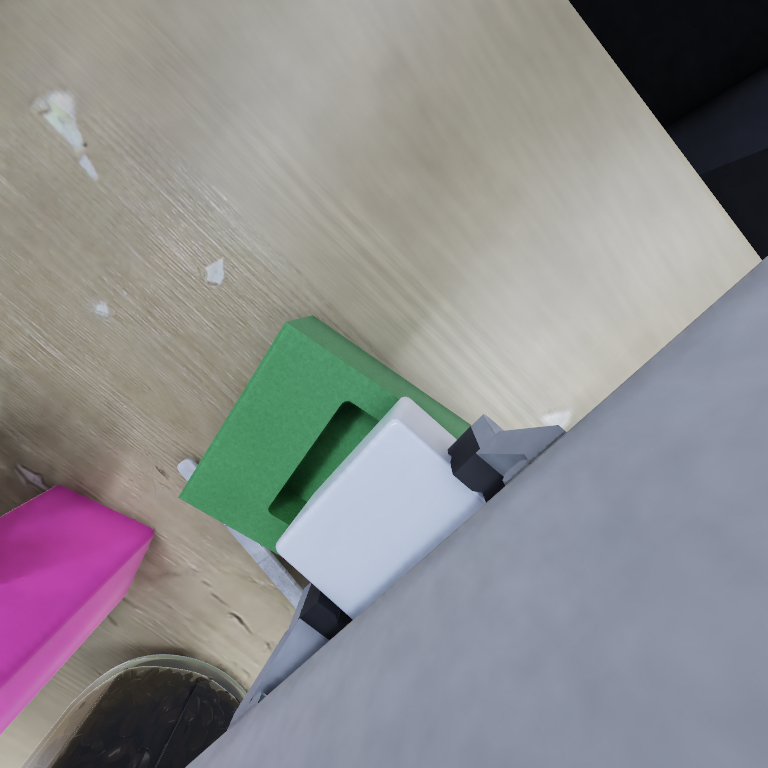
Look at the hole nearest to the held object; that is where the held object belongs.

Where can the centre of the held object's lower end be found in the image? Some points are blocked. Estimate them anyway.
(411, 499)

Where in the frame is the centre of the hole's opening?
(366, 496)

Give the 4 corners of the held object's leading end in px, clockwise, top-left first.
(404, 393), (526, 500), (418, 594), (309, 497)

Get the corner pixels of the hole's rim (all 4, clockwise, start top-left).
(345, 398), (471, 482), (384, 580), (265, 511)

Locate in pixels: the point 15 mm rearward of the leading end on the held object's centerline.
(408, 523)

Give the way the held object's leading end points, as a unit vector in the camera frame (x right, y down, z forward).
[0.16, -0.17, 0.97]

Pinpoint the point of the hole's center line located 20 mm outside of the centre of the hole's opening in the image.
(362, 533)

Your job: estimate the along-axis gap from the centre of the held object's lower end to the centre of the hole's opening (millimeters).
6

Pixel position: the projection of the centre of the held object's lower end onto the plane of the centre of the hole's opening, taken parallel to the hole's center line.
(410, 489)

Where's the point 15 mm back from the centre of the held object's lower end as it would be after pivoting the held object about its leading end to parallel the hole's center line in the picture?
(414, 527)

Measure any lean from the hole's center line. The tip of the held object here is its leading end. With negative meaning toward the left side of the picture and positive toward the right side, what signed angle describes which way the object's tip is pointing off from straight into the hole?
+8°

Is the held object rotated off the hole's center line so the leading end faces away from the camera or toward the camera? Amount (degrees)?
5 deg away

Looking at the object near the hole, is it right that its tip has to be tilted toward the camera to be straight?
Yes

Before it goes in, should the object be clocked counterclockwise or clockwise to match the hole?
counterclockwise

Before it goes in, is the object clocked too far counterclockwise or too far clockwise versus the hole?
clockwise

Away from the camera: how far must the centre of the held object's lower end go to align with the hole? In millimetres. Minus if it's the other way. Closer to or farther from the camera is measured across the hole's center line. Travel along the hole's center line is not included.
+4

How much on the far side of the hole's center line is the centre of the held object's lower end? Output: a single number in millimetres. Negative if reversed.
-4
